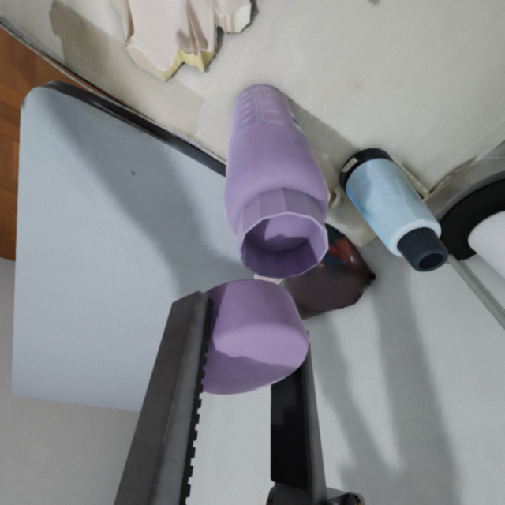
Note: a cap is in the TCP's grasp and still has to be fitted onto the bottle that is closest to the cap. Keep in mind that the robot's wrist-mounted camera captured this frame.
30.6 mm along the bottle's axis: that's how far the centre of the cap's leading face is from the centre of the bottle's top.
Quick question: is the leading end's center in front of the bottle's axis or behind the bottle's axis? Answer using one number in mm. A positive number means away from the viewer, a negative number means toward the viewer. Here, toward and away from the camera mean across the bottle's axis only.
15.2

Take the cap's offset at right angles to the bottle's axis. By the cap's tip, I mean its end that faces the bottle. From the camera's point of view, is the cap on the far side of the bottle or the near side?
The far side

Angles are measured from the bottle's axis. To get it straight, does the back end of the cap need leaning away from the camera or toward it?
Away from the camera

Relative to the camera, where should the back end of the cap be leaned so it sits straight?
Away from the camera

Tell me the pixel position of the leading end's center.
[239, 316]

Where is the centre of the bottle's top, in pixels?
[283, 249]

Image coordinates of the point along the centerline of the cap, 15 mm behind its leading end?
[245, 343]

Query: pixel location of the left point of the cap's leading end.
[184, 329]

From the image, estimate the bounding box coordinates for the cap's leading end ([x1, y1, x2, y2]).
[182, 277, 292, 346]

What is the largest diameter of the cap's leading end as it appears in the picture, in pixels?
112

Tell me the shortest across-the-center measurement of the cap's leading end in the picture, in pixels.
65

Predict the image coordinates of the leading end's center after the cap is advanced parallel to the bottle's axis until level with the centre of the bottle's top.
[240, 271]

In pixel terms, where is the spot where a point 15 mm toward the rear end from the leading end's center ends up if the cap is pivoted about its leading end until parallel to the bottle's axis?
[239, 344]
